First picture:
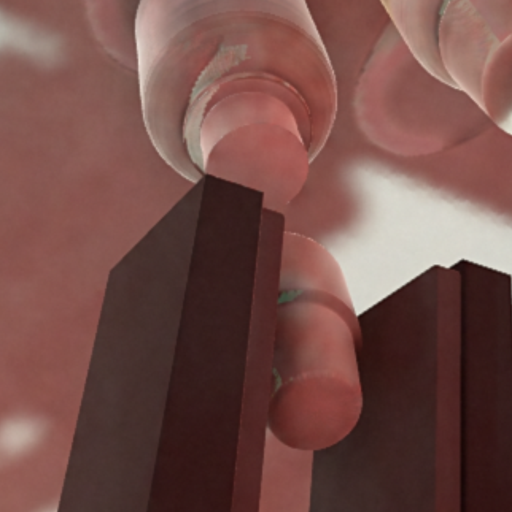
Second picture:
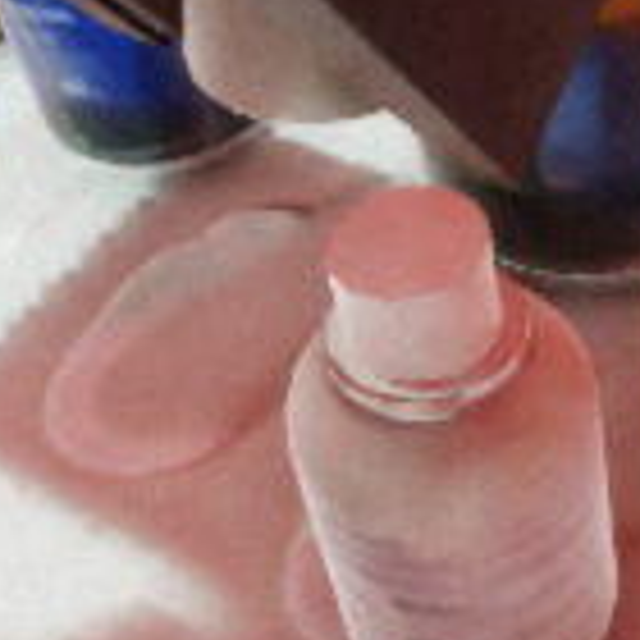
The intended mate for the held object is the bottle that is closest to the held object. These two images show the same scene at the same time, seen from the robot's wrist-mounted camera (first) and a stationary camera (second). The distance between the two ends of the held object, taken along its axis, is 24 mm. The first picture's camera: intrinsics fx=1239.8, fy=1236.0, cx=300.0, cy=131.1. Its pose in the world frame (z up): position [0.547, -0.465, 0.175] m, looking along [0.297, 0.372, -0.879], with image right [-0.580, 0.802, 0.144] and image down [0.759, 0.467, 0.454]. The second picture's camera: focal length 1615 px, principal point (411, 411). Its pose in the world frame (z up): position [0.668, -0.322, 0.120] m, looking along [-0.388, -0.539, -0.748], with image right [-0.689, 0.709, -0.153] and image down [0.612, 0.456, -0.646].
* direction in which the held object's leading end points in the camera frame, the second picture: [0.04, 0.70, 0.71]
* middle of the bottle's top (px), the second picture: (406, 240)
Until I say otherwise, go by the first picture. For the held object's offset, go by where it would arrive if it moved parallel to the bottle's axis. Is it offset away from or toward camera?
Away
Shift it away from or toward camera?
Toward
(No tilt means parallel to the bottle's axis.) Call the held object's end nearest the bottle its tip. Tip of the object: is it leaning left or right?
Left.
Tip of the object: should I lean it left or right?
Right.
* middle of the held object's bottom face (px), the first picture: (267, 301)
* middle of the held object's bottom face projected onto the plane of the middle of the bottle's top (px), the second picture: (378, 283)
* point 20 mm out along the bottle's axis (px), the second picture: (365, 50)
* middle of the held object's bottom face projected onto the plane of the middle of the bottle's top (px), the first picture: (246, 202)
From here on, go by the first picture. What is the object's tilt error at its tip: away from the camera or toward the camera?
The tip is off by 4° away from the camera.
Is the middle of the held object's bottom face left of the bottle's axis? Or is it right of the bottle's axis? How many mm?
left, 2.4 mm
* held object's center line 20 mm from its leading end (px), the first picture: (307, 392)
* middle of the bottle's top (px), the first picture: (257, 169)
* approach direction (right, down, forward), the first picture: [-0.14, -0.45, 0.88]
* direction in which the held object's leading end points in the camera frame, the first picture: [-0.24, -0.37, 0.90]
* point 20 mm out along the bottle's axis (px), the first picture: (275, 246)
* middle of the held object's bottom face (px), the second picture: (323, 49)
